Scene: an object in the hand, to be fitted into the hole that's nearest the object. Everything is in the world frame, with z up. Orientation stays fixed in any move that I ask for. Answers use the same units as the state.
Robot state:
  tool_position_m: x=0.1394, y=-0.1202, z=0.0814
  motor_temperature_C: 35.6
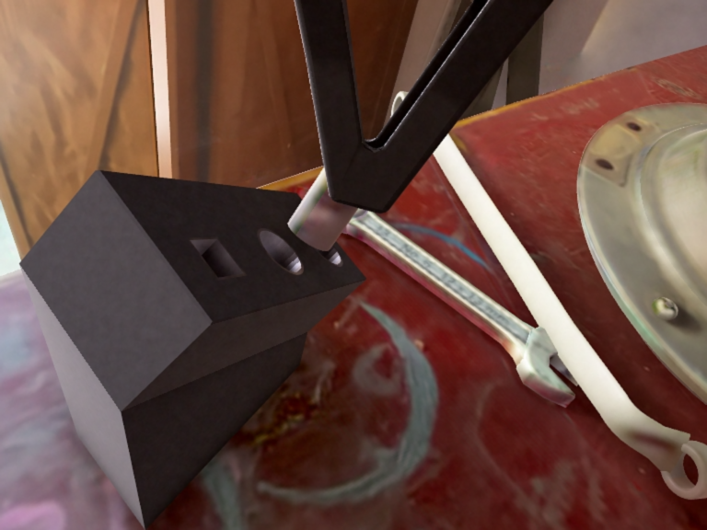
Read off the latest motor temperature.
35.6 C
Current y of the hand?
-0.1202 m
